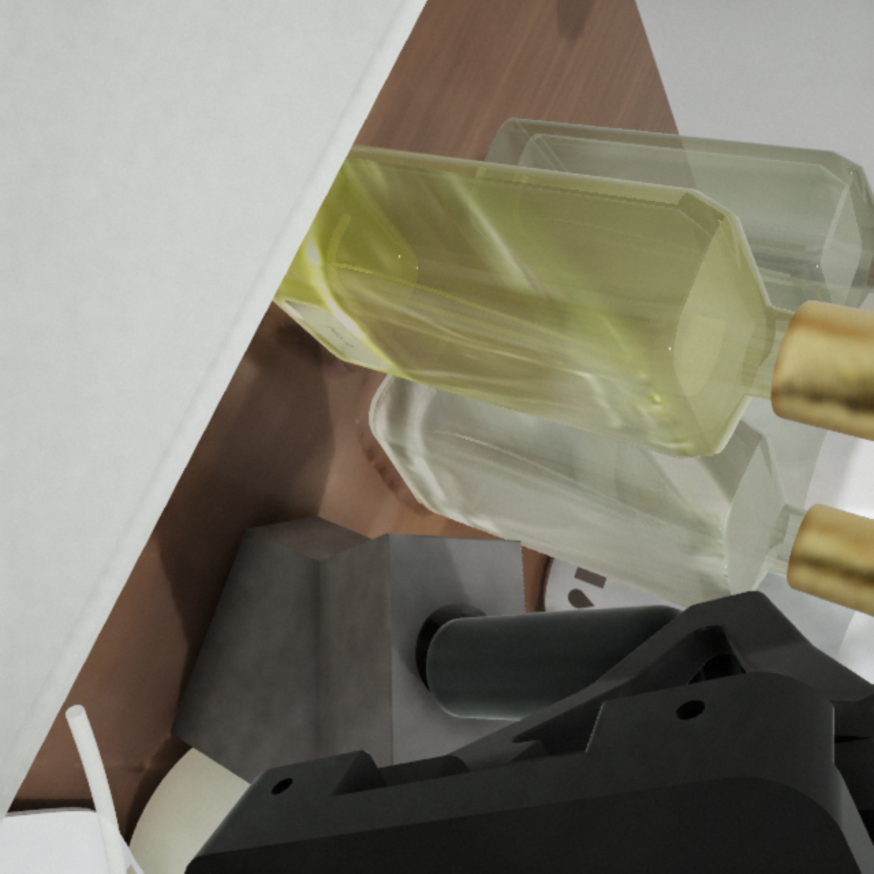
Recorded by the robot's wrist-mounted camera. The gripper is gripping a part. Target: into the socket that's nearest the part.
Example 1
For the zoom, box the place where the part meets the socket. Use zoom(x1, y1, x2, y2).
zoom(334, 334, 874, 874)
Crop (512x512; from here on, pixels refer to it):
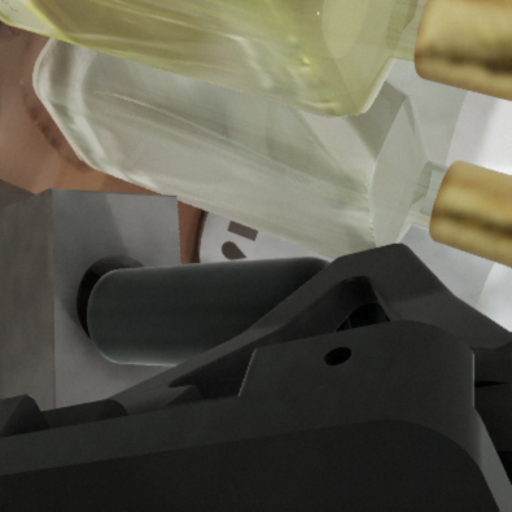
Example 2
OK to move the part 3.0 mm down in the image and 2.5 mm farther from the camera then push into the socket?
Not yet. That move goes the wrong way. Swing the part's back end 4° up in the image and 14° closer to the camera, pivoting on its leading end. Move the part 3.0 mm up in the image and 2.5 mm farther from the camera. Then push it straight in.
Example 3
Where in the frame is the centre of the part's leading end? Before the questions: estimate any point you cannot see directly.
(117, 315)
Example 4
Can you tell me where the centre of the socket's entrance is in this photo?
(119, 303)
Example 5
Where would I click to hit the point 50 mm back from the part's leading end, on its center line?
(271, 314)
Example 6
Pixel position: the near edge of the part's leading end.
(83, 321)
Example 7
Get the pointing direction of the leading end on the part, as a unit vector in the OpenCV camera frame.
[-0.65, 0.19, 0.73]
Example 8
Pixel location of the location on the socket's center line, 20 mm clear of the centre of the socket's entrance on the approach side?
(158, 298)
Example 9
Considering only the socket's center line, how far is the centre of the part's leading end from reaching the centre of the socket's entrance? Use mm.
2.6 mm
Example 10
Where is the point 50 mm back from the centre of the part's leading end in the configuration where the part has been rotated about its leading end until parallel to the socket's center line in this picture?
(229, 303)
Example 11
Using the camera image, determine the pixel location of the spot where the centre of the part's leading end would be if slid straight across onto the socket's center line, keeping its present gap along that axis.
(124, 303)
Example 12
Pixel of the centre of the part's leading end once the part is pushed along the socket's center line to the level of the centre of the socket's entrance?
(112, 316)
